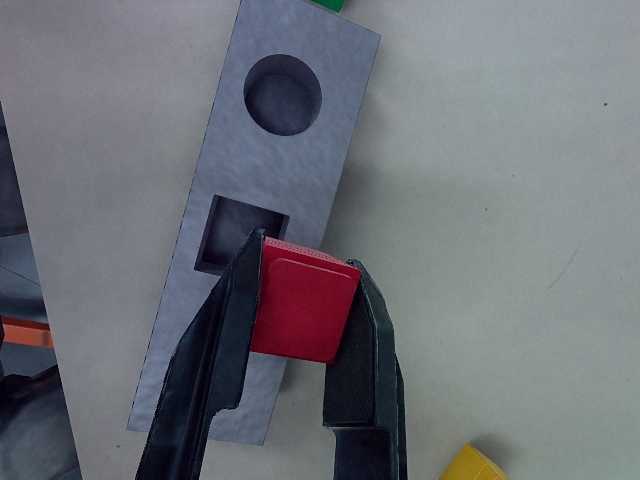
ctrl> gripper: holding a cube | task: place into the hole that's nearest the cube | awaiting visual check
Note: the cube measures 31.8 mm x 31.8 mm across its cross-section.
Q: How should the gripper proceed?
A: Tilt the cube's rear end 5.6° left, pivoting on its leading end. Move the cube 14.2 mm left and 14.5 mm up in the image. Then push it straight in.
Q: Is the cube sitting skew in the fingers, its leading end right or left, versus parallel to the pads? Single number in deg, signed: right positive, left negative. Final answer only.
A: 0.6
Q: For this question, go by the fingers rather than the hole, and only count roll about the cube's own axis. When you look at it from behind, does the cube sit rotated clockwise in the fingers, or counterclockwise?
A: counterclockwise
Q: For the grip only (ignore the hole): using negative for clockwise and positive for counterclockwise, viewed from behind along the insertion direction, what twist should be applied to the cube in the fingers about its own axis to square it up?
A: -2.3°
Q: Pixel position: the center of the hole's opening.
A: (242, 242)
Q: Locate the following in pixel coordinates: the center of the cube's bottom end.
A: (278, 279)
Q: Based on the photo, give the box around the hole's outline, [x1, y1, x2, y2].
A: [193, 193, 290, 287]
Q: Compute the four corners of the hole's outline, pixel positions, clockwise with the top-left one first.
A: (213, 193), (290, 215), (269, 287), (193, 270)
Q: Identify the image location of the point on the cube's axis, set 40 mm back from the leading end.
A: (303, 310)
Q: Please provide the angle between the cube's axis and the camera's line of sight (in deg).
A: 17.1°
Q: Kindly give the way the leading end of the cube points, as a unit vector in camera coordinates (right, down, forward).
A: [-0.30, -0.12, 0.95]
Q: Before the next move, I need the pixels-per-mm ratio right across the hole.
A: 2.4
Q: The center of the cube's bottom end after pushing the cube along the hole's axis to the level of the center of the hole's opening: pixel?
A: (276, 273)
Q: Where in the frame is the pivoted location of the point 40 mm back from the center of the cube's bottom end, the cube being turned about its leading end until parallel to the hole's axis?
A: (290, 309)
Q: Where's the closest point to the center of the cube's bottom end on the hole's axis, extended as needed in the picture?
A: (242, 245)
